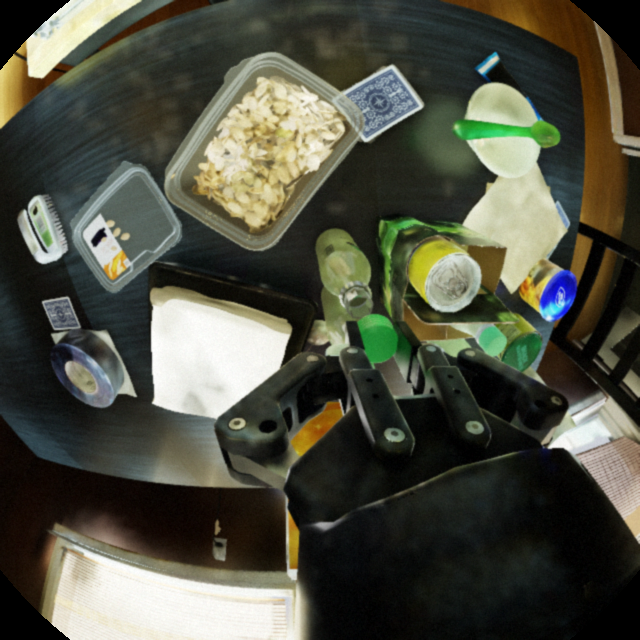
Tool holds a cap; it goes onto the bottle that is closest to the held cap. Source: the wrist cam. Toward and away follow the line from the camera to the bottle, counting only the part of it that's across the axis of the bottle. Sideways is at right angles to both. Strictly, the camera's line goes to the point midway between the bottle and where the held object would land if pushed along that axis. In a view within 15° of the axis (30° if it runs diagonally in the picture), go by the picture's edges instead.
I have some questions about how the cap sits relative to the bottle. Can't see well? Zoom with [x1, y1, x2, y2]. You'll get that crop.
[310, 270, 410, 370]
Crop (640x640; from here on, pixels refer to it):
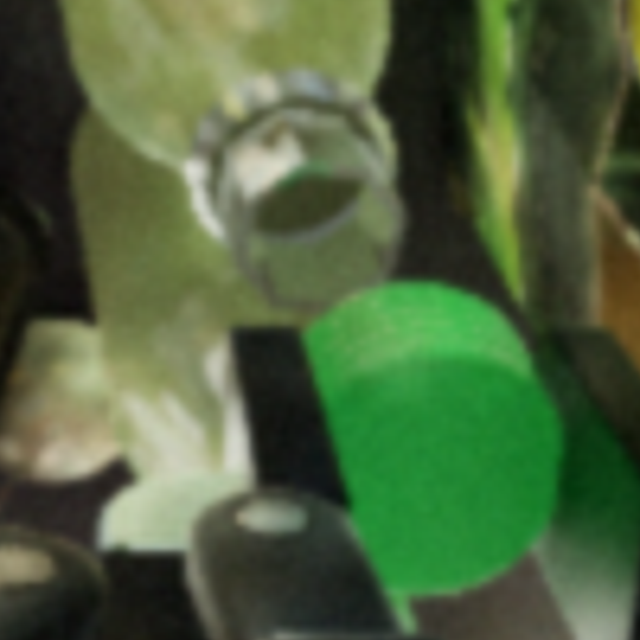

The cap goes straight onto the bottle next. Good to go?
Not yet. Swing the cap's tail end 9 degrees away from the camera, pivoting on its leading end. Shift the cap 1.7 mm left. Then guide it straight on.
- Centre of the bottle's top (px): [321, 239]
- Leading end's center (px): [402, 396]
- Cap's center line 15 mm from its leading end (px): [428, 466]
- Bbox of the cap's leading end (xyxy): [275, 277, 525, 508]
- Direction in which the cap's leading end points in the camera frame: [0.00, -0.39, 0.92]
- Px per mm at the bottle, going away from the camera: 7.4
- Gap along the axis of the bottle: 34.1 mm
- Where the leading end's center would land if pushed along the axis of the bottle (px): [334, 233]
